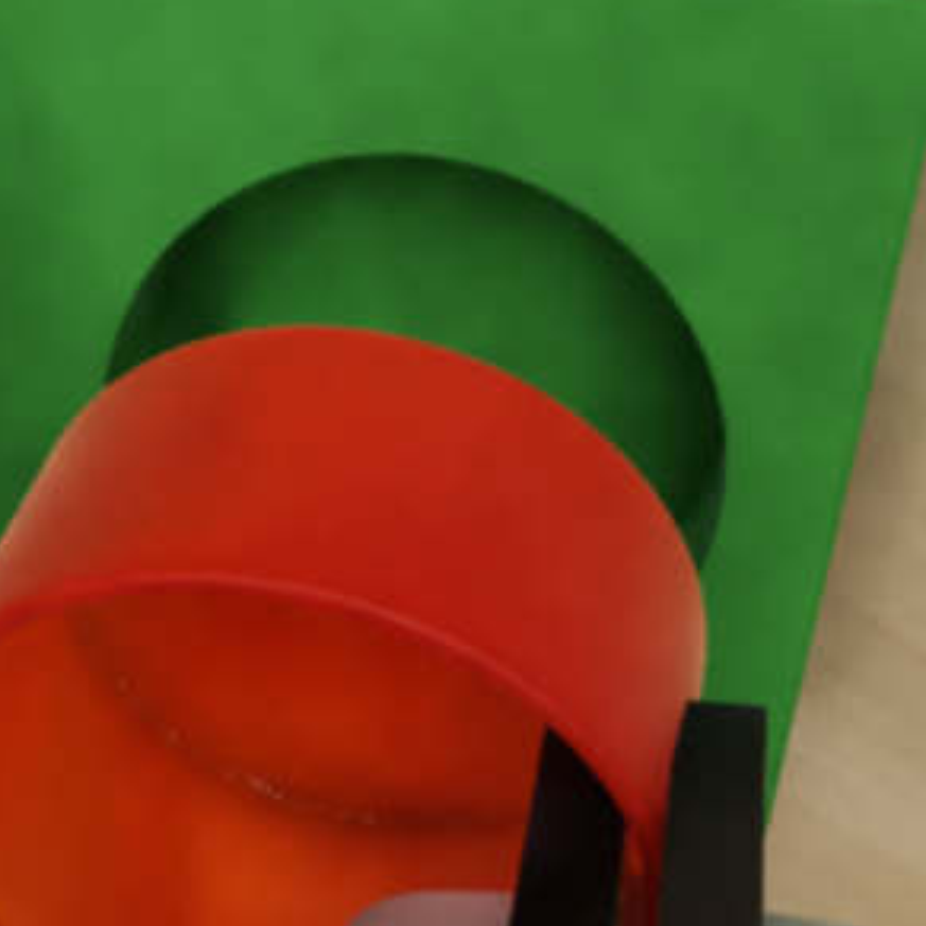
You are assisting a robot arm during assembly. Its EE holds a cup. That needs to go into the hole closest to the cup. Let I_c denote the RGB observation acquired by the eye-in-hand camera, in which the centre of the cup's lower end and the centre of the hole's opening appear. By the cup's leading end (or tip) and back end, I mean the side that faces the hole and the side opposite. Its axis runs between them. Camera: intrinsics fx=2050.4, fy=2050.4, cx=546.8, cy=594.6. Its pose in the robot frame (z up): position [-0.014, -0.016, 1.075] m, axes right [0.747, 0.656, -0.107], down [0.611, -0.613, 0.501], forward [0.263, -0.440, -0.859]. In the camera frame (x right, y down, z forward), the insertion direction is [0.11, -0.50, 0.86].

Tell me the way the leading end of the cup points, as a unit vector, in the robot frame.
[-0.10, 0.20, -0.98]

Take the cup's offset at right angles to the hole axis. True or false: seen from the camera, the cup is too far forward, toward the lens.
True

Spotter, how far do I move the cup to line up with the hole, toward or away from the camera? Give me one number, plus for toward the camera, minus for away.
-2.8 mm

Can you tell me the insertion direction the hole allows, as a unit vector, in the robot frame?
[0.00, 0.00, -1.00]

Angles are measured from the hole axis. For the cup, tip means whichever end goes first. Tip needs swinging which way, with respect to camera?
Away from the camera.

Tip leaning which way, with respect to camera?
Toward the camera.

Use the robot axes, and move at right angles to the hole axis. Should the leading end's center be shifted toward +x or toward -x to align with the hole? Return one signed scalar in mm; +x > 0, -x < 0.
0.3

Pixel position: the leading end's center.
(372, 589)

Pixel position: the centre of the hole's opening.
(411, 458)

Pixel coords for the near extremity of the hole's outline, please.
(514, 176)

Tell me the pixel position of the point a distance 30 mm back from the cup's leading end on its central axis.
(289, 837)

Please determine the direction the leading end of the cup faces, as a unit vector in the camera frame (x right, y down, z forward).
[0.16, -0.67, 0.72]

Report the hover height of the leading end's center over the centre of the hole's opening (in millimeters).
31.4 mm

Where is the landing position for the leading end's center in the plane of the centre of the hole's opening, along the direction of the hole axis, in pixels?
(426, 439)
